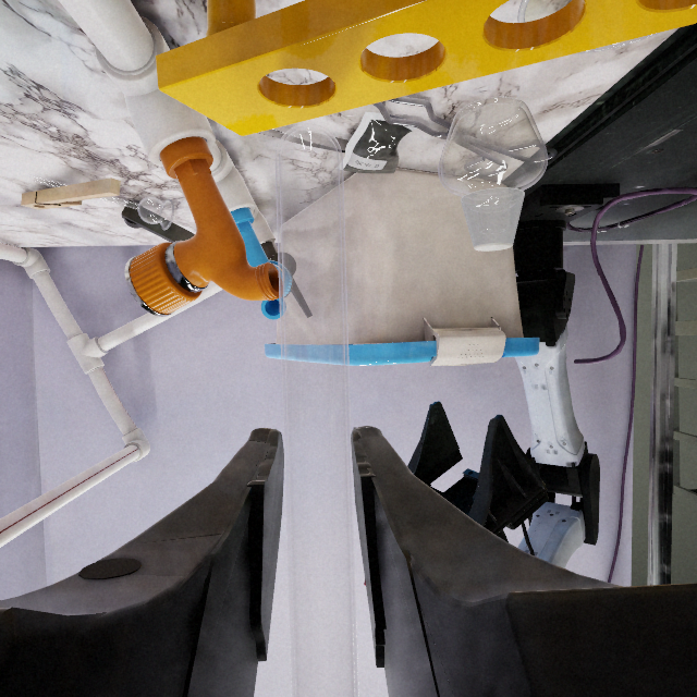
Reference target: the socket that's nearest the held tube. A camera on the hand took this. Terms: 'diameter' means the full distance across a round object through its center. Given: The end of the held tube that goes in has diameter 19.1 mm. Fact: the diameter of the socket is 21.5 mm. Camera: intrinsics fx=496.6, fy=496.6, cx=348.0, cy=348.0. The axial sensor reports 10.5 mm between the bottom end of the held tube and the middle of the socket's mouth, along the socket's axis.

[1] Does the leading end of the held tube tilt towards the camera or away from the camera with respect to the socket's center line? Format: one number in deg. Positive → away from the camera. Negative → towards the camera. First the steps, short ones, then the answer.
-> If it were straight, the held tube would be seen about 67° from end-on
It's seen about 66° from end-on
Its tail end leans 67 - 66 = 1° towards the camera, so its leading end points away from the camera
Answer: 1
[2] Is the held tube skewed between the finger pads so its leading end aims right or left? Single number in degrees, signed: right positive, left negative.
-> 0
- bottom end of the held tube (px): (308, 126)
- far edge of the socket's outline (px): (298, 107)
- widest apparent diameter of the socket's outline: 76 px
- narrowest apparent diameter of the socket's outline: 38 px
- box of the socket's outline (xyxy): [258, 68, 335, 107]
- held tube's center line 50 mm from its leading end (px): (313, 299)
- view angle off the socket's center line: 64 degrees
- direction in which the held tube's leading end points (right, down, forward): [-0.03, -1.00, -0.01]
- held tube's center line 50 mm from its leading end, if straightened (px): (313, 299)
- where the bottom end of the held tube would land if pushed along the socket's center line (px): (307, 89)
